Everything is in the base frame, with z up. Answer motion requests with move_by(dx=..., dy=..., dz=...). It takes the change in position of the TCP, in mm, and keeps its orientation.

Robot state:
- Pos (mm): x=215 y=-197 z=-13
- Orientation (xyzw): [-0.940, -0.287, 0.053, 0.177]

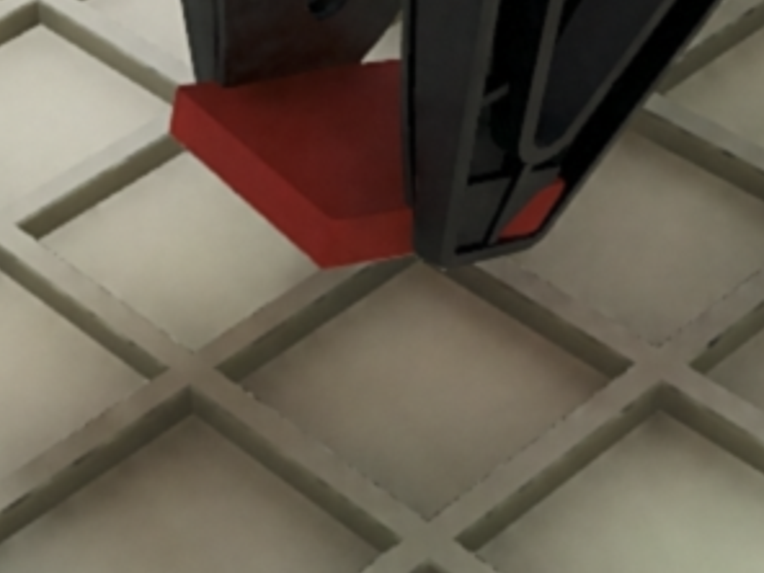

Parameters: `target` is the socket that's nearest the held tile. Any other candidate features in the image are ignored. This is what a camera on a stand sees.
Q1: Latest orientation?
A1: [-0.940, -0.287, 0.053, 0.177]
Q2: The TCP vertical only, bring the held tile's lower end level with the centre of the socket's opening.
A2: move_by(dx=0, dy=0, dz=-16)
